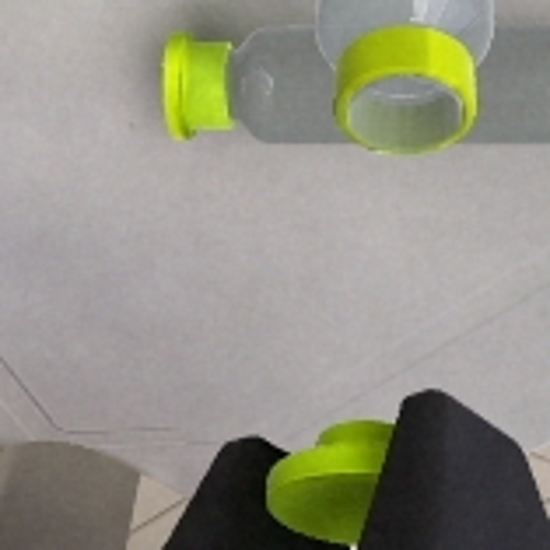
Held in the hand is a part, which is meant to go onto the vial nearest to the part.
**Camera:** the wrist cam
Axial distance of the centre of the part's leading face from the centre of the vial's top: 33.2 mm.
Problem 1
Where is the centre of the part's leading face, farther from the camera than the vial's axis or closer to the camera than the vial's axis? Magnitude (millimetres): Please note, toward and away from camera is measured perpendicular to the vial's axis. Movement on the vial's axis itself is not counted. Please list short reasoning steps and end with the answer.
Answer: Leading end at x=371, y=441, vial at x=404, y=115
Gap along the axis ≈ 33.2 mm
Pushed straight on, it lands at x=376, y=143
Its miss has a component of 28.6 px farther from the camera
Scale that way ≈ 6.01 px/mm
Offset = 28.6 / 6.01 = 4.8 mm
=> Farther, 4.8 mm

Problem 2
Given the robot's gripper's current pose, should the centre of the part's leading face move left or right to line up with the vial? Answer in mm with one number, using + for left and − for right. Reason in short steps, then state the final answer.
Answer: Leading end at x=371, y=441, vial at x=404, y=115
Gap along the axis ≈ 33.2 mm
Pushed straight on, it lands at x=376, y=143
Its miss has a component of 27.3 px left
Scale that way ≈ 9.82 px/mm
Offset = 27.3 / 9.82 = 2.8 mm
=> -2.8

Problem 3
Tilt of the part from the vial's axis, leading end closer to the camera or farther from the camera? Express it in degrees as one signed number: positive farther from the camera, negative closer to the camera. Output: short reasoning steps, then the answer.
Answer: If it were straight, the part would be seen about 66° from end-on
It's seen about 67° from end-on
Its rear end leans 67 - 66 = 1° farther from the camera, so its leading end points closer to the camera
=> -1

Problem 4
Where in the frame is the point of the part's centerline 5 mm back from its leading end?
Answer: x=369, y=496

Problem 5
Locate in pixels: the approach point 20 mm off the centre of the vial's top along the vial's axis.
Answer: x=404, y=286

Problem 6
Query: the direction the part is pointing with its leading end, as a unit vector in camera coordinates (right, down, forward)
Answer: [0.08, -0.81, 0.59]

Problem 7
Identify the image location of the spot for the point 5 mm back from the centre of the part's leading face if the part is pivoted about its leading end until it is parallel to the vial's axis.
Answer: x=370, y=496

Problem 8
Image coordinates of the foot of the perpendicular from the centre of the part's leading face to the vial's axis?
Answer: x=404, y=419
